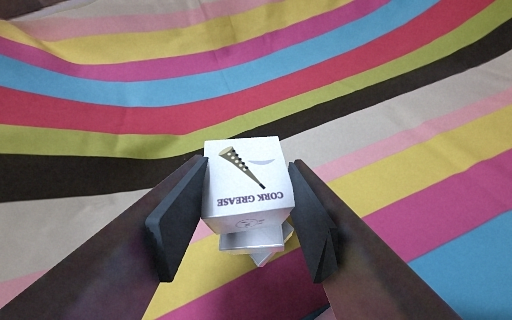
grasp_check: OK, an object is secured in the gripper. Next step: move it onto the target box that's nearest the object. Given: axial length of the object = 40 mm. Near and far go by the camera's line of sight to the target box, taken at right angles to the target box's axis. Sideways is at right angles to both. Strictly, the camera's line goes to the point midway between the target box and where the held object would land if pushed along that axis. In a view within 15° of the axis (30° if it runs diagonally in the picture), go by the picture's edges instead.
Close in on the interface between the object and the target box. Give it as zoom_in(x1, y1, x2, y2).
zoom_in(170, 140, 310, 280)
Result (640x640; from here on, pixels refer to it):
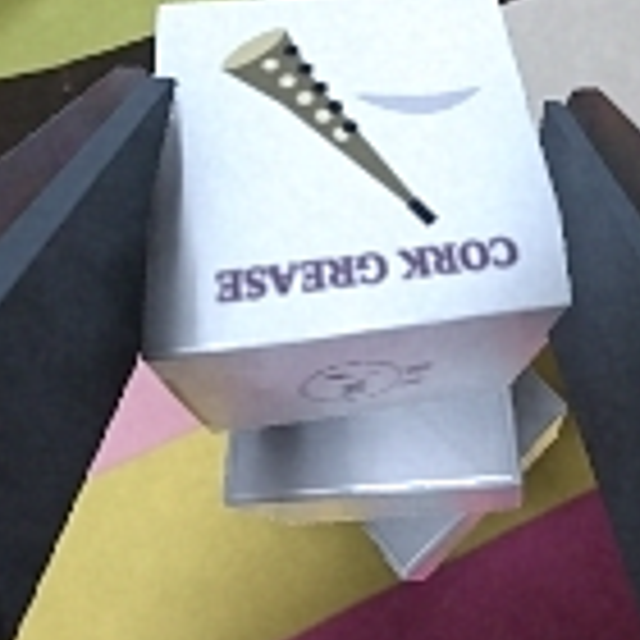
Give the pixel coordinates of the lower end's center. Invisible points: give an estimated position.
(345, 271)
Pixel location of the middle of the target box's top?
(365, 322)
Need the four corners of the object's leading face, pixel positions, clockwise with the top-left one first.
(209, 167), (450, 144), (504, 393), (209, 436)
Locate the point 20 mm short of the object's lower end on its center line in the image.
(346, 213)
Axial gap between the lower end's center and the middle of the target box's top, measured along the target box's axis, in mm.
4.3 mm
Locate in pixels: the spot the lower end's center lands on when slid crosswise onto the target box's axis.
(360, 313)
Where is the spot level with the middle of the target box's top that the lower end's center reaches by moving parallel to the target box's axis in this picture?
(350, 281)
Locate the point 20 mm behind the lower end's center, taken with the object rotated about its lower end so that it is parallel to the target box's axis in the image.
(315, 213)
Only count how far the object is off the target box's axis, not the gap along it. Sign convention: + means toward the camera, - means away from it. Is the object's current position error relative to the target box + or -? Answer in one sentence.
The error is -.
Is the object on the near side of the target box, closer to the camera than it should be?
No
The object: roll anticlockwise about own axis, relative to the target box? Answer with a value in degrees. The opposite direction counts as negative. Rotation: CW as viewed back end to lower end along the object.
6
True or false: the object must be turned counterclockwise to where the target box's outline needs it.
False
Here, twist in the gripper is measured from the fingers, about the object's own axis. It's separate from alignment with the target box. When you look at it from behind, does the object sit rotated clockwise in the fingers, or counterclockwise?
counterclockwise
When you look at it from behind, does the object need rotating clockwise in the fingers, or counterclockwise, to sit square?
clockwise
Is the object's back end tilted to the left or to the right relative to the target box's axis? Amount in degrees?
10 degrees right
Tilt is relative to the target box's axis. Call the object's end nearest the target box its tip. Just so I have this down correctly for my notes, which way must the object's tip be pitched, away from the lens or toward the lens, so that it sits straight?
Toward
